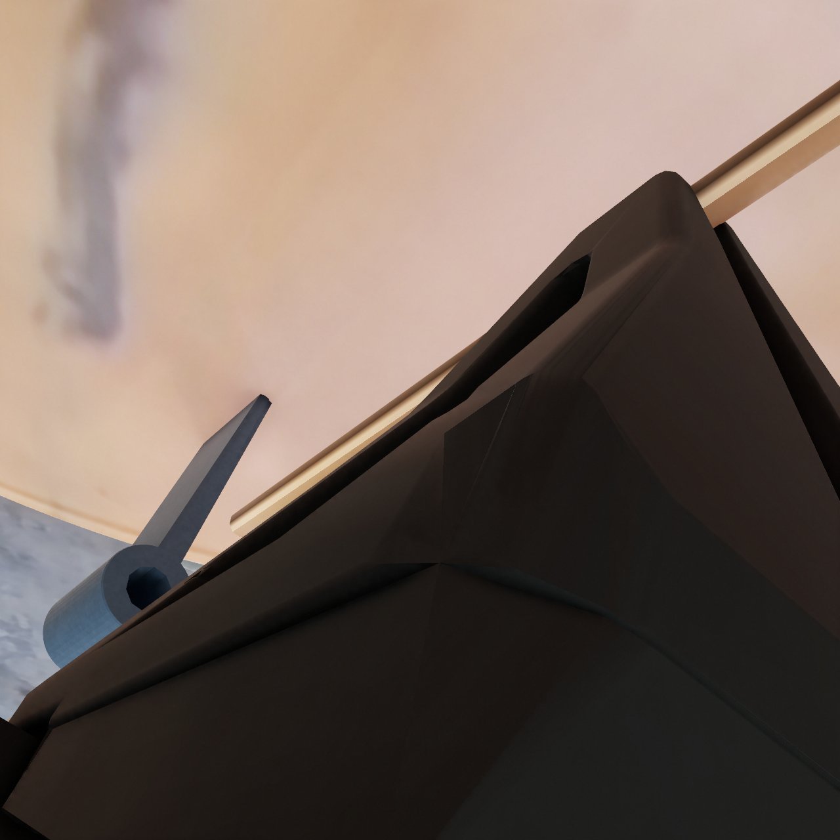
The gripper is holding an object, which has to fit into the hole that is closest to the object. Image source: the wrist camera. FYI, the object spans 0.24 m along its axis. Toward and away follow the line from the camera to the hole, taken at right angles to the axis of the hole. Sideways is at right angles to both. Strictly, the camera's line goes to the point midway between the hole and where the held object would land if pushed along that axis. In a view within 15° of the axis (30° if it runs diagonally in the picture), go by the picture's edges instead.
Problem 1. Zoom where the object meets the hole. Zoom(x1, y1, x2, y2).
zoom(90, 440, 350, 700)
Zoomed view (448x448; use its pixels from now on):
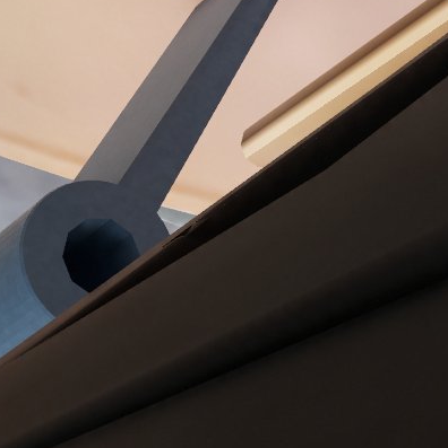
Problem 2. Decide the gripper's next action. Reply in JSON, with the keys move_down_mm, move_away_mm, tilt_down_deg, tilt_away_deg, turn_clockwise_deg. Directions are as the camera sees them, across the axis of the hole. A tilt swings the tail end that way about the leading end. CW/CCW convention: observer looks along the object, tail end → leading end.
{"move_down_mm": -0.4, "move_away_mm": -8.9, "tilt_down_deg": -1, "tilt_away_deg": 11, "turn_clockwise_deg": 0}
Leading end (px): [259, 147]
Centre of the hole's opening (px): [102, 256]
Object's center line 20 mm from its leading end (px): [332, 97]
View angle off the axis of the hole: 33°
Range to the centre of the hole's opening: 20.4 cm
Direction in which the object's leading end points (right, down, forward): [-0.56, 0.37, 0.74]
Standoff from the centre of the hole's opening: 27 mm
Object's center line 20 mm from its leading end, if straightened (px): [352, 80]
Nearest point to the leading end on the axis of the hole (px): [208, 180]
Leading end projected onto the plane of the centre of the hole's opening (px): [153, 223]
